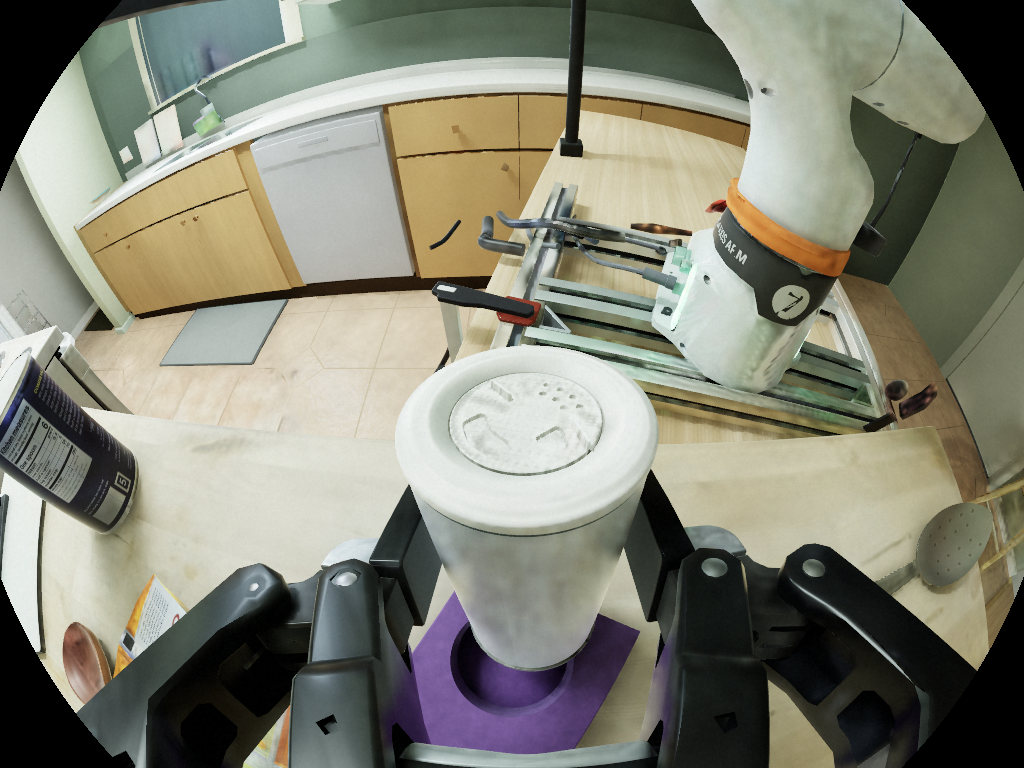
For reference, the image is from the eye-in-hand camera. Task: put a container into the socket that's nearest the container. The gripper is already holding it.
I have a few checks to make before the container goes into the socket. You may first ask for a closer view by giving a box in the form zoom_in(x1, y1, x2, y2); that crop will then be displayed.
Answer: zoom_in(330, 208, 890, 768)
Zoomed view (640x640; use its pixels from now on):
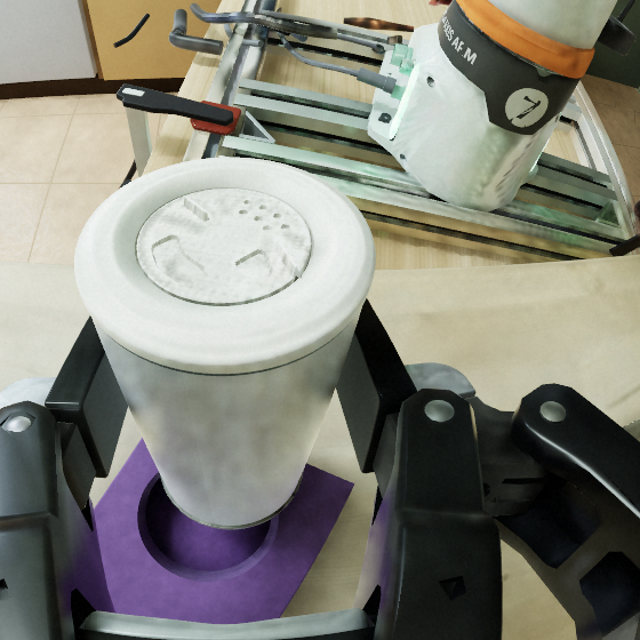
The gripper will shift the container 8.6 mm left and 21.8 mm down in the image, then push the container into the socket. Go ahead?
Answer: Not yet. Tilt the container's rear end 3° right and 17° down in the image, pivoting on its leading end. Then make that move, and slide it straight in.
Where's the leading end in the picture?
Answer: [231, 463]
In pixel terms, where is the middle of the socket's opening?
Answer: [207, 518]
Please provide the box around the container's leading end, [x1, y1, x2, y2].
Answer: [160, 402, 303, 529]
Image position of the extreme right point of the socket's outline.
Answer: [278, 516]
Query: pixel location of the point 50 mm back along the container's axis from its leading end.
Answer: [229, 402]
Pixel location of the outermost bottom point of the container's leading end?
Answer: [232, 529]
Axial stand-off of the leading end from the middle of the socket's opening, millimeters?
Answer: Unclear from nearly end-on: roughly 0 to 16 mm. A look from the side would settle it.
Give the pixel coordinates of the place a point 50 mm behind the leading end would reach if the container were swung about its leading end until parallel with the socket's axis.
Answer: [240, 455]
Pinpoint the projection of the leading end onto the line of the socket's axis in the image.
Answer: [207, 520]
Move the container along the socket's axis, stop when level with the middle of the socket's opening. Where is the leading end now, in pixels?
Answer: [230, 464]
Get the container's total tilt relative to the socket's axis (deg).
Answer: 17°
